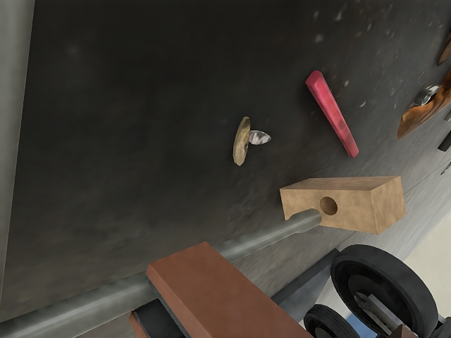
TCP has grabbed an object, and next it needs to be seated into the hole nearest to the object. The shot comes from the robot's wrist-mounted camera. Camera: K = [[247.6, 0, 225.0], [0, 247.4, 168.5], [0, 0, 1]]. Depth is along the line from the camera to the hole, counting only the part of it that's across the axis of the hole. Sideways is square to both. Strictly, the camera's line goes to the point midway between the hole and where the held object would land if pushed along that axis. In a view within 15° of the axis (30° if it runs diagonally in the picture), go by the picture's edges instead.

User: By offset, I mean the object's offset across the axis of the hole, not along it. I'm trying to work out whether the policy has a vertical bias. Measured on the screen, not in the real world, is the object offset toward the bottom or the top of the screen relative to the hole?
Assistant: Bottom
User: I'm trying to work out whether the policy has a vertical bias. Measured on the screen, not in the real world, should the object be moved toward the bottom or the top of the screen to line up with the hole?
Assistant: Top
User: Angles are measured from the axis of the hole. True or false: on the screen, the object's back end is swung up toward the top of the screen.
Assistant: True
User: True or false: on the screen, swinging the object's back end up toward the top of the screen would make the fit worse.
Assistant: True
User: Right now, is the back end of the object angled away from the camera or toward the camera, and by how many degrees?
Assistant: Toward the camera, 19 degrees
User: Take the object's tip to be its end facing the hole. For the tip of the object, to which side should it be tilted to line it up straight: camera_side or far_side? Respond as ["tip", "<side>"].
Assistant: ["tip", "camera_side"]
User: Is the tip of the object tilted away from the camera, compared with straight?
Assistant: Yes
